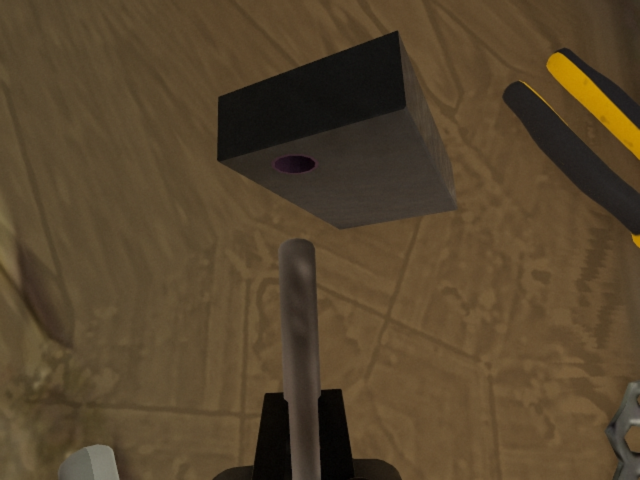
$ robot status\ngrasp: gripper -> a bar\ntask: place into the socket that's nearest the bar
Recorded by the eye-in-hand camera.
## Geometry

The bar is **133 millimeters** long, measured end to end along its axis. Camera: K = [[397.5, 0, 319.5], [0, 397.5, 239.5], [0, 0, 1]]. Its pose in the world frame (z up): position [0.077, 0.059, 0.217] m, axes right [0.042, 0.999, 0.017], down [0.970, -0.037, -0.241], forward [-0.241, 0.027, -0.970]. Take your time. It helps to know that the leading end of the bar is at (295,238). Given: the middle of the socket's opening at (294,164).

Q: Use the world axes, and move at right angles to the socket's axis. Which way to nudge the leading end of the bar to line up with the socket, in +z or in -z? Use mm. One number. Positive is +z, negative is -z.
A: -2
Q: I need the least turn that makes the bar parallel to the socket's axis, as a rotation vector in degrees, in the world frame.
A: [0, -12, -1]
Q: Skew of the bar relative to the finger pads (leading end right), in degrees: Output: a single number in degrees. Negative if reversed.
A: -1
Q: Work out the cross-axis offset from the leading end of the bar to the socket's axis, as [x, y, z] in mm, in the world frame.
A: [0.0, 0.5, -2.5]
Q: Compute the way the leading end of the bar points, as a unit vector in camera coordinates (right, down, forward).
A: [-0.05, -1.00, 0.03]
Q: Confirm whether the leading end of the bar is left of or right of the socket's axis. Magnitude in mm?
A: left, 1 mm
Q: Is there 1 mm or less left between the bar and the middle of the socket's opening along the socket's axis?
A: no
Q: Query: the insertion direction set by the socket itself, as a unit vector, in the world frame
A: [-1.00, 0.00, 0.00]
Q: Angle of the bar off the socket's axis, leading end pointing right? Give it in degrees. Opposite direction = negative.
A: -1
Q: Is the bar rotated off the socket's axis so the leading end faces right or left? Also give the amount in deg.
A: left, 1°
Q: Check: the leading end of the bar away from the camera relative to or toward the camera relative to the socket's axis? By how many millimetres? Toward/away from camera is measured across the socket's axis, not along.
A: toward, 2 mm
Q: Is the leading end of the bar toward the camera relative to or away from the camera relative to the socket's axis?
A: toward
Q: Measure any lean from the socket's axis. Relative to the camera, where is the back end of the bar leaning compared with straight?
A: Away from the camera
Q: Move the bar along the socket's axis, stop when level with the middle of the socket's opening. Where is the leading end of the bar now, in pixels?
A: (293,161)
